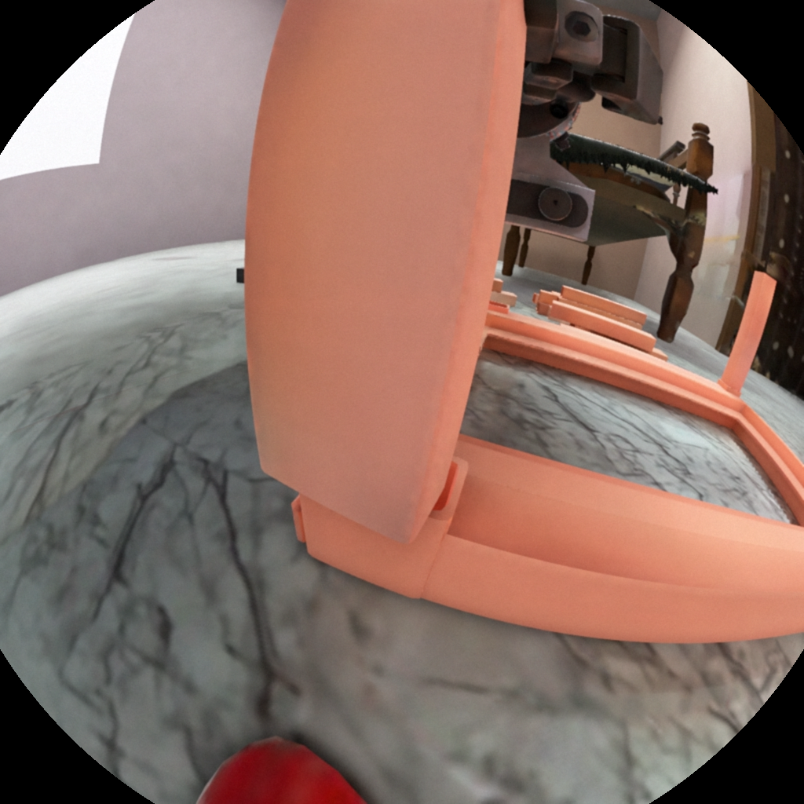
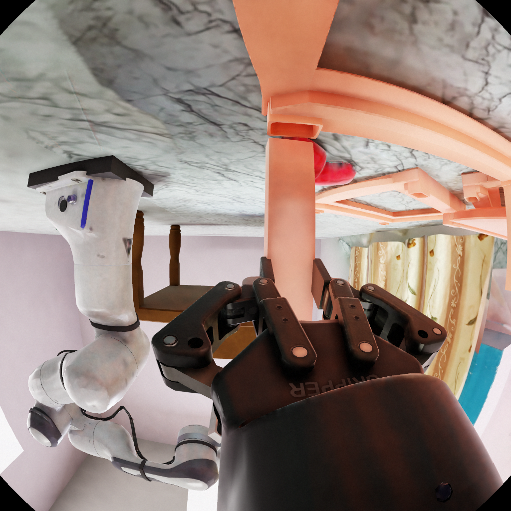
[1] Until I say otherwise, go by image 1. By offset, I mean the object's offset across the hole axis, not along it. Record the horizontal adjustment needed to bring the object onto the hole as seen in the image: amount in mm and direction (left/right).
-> 7.4 mm right
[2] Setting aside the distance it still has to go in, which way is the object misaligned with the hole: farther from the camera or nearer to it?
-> Nearer
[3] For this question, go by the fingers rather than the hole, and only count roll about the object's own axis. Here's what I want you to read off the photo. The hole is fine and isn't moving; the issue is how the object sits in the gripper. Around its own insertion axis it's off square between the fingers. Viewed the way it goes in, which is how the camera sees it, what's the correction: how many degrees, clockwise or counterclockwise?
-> 3 degrees counterclockwise
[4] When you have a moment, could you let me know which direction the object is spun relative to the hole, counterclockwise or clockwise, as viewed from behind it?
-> Clockwise
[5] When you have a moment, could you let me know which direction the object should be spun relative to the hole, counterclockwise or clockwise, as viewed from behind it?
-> Counterclockwise
